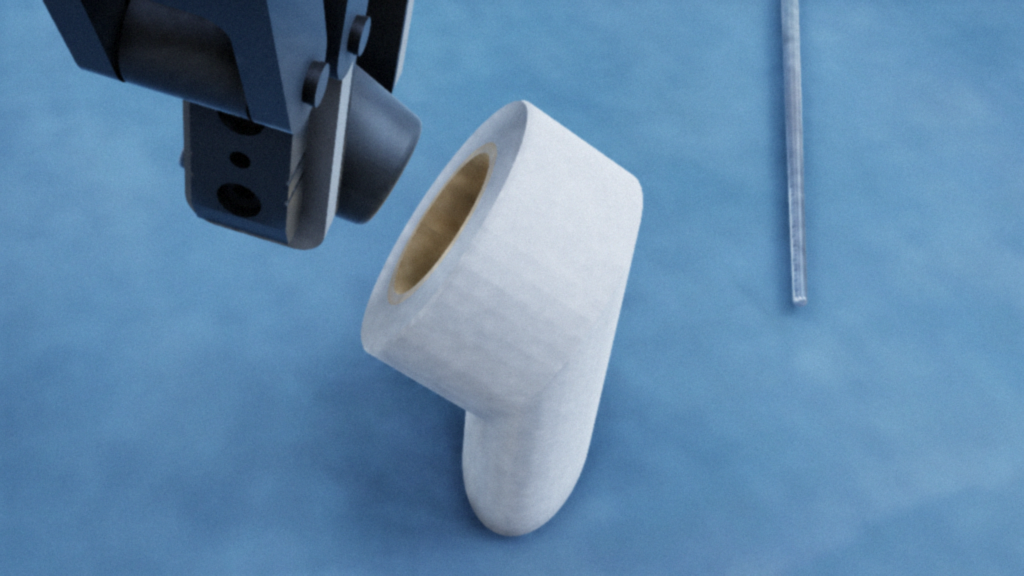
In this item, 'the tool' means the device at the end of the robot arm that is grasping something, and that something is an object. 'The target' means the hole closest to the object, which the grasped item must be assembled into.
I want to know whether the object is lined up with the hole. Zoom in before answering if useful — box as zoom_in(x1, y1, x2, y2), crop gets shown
zoom_in(250, 70, 580, 400)
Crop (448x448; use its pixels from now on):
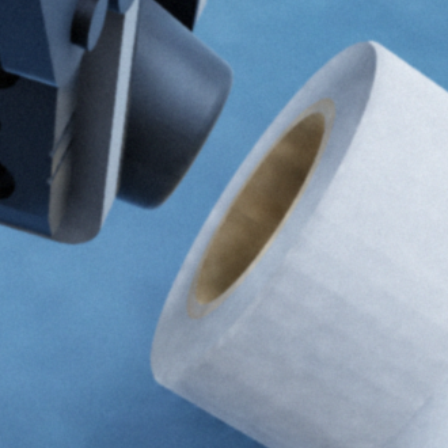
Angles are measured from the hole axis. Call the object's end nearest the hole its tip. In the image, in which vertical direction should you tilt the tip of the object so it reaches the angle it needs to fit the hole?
Down
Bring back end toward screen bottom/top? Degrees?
Toward screen top, 3°
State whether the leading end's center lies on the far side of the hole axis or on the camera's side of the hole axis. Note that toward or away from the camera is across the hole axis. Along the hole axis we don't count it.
far side
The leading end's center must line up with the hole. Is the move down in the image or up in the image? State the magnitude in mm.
down, 3 mm
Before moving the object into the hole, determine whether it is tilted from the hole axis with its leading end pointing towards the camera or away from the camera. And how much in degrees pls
towards, 3°
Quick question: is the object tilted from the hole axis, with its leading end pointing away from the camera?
no
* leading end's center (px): [195, 142]
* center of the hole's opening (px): [258, 207]
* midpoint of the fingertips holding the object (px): [72, 63]
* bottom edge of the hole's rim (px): [197, 302]
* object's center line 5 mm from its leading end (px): [160, 121]
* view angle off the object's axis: 83°
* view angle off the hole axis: 77°
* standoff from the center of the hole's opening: 11 mm
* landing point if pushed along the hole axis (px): [266, 187]
